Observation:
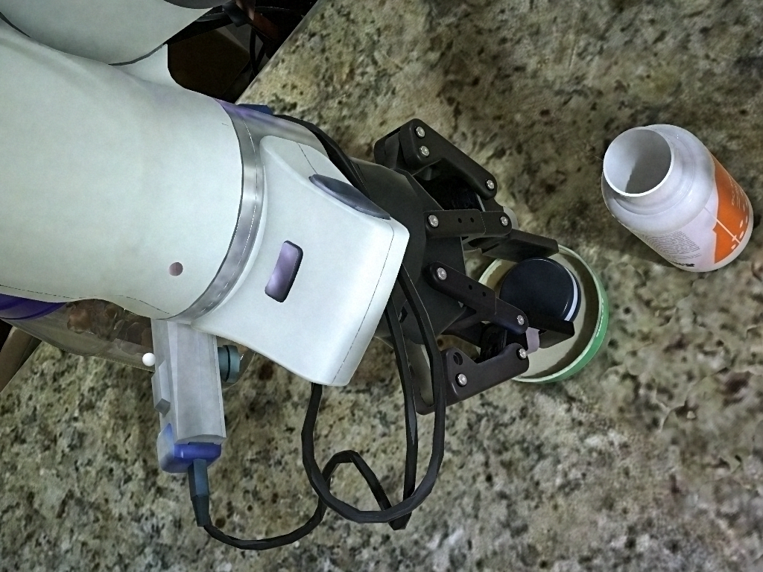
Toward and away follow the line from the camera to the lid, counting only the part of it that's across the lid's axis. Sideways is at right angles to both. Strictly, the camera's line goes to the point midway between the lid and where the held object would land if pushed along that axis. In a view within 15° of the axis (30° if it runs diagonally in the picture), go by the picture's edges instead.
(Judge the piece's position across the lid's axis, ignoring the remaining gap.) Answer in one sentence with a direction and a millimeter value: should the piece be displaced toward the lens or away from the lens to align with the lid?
It should be displaced 4.1 mm away from the lens.

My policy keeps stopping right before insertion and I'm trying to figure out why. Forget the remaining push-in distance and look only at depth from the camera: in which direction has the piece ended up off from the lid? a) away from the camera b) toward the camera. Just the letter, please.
b

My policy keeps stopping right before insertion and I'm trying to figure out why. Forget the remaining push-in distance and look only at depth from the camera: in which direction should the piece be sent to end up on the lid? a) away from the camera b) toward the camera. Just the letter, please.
a

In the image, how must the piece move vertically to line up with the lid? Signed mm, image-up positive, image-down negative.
-7.5 mm

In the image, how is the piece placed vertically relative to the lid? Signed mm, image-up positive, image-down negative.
+7.5 mm

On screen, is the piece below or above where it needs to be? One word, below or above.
above
